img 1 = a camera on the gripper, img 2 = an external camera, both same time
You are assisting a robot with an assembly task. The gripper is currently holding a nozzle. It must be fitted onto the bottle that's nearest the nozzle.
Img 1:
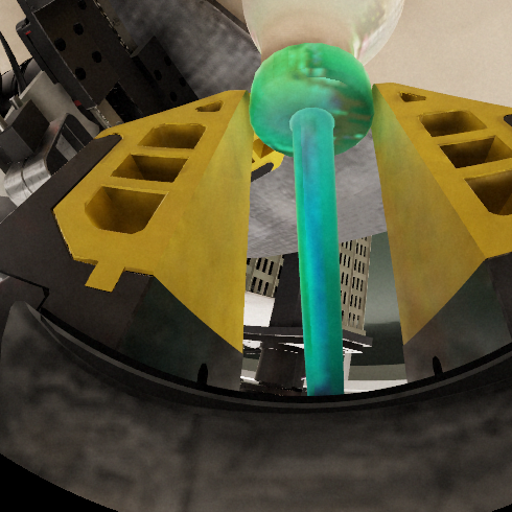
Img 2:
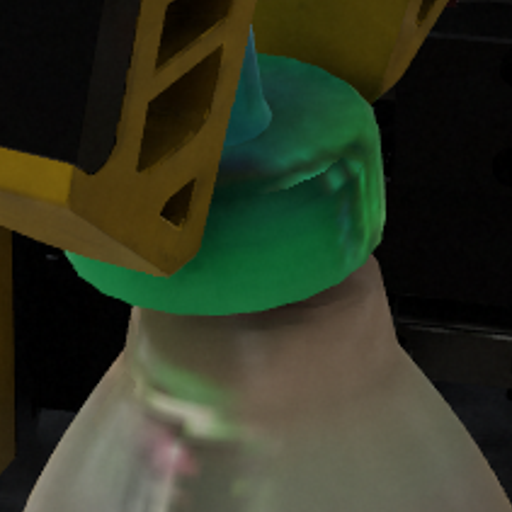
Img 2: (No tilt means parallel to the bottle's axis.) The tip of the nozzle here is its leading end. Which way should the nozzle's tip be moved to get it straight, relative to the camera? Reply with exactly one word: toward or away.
toward

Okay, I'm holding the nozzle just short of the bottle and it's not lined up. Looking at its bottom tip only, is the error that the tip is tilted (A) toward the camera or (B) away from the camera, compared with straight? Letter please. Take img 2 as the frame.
B

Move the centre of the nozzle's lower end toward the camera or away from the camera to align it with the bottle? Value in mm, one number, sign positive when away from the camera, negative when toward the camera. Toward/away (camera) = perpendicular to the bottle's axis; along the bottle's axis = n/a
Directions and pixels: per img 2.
1.4

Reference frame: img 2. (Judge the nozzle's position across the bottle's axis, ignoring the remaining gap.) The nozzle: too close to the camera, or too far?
Too close

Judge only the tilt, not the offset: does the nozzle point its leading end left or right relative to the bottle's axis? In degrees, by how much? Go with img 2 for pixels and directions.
2° right

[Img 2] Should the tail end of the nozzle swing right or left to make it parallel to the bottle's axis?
right
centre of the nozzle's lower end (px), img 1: x=311, y=90
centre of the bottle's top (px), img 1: x=302, y=72
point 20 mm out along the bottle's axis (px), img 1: x=289, y=126
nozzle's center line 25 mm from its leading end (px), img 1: x=313, y=161
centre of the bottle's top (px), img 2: x=258, y=270
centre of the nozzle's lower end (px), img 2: x=222, y=231
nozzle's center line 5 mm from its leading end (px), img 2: x=219, y=188
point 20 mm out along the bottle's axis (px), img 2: x=253, y=83
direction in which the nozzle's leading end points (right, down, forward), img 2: [0.14, 0.83, 0.54]
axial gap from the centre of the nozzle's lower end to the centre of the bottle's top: 5.0 mm
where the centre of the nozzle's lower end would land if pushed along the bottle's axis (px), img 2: x=224, y=277
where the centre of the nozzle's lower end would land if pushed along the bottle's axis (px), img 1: x=313, y=78
